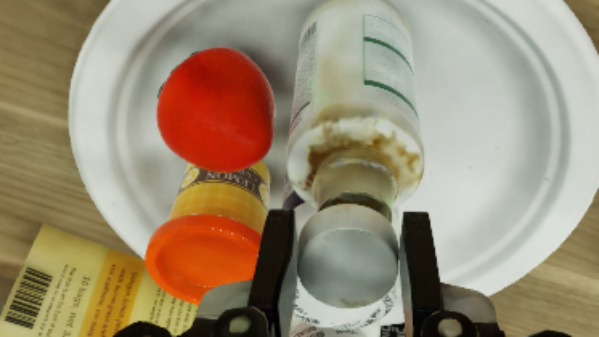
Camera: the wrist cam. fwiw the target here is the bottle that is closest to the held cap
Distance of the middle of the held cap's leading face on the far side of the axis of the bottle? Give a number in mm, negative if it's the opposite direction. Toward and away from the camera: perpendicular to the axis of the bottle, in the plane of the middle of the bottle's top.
-0.4
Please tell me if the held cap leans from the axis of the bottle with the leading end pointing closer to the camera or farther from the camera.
Farther
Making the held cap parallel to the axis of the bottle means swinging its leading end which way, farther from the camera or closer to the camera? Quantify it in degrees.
Closer, 13°
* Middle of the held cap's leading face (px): (348, 245)
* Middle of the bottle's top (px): (354, 218)
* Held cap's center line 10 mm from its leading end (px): (347, 267)
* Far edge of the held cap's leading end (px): (347, 284)
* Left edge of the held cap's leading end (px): (298, 244)
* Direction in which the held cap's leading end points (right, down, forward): [0.02, -0.54, 0.84]
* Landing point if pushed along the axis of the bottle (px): (349, 217)
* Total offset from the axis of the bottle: 1.7 mm
